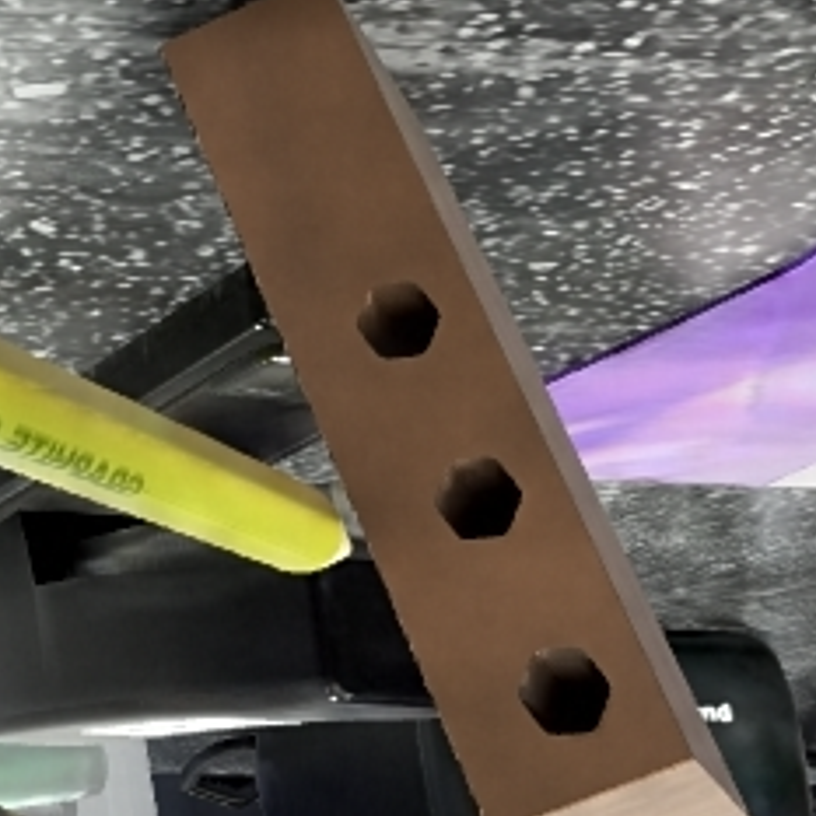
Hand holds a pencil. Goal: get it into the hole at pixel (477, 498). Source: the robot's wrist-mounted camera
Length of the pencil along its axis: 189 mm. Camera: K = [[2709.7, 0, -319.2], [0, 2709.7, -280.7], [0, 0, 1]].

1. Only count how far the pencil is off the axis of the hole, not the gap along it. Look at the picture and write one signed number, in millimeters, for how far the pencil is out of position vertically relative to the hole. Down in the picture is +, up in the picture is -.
+5.9 mm
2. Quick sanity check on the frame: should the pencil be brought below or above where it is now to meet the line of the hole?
Above
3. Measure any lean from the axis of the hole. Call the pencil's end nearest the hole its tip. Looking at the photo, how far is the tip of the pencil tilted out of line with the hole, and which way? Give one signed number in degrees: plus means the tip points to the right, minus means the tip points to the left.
2.3°
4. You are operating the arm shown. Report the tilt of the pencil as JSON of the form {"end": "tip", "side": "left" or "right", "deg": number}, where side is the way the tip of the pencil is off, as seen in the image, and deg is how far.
{"end": "tip", "side": "right", "deg": 2.3}
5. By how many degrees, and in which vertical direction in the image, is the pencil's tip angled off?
4.6° up
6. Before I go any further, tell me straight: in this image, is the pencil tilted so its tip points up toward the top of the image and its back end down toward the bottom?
Yes
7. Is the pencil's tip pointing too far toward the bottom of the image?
No
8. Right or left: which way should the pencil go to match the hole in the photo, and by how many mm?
Right, 10.2 mm
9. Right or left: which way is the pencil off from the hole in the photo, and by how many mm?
Left, 10.2 mm
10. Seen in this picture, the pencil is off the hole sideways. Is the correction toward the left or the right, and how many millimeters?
Toward the right, 10.2 mm
